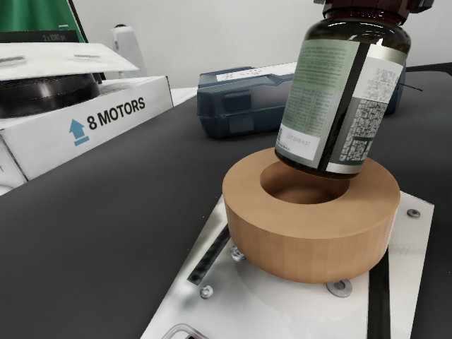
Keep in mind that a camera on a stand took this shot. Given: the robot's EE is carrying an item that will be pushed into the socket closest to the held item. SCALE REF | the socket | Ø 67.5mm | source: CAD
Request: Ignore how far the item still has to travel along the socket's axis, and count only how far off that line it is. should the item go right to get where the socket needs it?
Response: no

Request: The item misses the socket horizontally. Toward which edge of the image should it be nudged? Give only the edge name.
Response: left

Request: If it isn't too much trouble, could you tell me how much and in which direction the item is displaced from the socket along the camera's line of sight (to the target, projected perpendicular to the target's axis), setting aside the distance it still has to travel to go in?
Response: 4.3 mm away from the camera

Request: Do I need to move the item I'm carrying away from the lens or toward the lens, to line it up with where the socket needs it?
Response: I need to move it toward the lens.

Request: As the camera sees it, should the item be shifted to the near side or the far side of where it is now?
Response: the near side

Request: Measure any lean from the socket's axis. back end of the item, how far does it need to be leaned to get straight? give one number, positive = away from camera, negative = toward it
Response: -13°

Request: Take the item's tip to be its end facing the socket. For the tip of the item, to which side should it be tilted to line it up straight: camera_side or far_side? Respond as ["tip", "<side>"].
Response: ["tip", "far_side"]

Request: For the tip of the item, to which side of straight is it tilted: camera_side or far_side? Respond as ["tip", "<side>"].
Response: ["tip", "camera_side"]

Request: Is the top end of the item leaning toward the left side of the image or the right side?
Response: Right side

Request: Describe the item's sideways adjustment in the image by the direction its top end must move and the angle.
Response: Left, 14°
